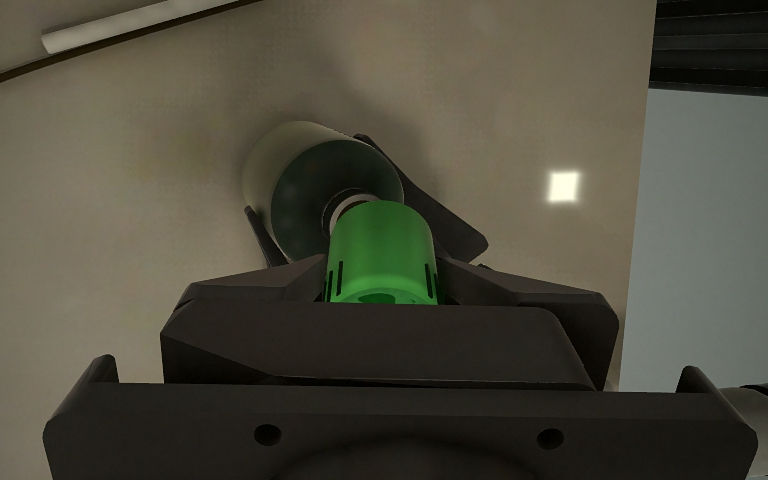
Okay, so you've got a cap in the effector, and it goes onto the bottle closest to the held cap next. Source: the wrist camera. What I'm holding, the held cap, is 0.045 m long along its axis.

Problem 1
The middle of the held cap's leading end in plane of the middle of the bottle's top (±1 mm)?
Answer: No
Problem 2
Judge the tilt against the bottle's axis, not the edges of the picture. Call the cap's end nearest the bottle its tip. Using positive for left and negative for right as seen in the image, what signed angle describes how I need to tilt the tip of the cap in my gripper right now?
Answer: 20.6°
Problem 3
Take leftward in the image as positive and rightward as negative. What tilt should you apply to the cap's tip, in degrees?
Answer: 20.6°
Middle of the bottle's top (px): [361, 226]
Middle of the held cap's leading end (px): [381, 243]
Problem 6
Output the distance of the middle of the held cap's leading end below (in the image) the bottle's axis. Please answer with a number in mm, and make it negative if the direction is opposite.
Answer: 0.8
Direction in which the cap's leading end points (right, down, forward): [-0.01, -0.57, 0.82]
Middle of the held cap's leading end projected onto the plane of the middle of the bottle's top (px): [362, 228]
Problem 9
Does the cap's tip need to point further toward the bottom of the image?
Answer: Yes
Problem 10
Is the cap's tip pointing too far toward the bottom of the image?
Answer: No
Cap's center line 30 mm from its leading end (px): [382, 298]
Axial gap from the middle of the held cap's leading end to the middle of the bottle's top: 20.1 mm
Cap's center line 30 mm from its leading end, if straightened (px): [417, 271]
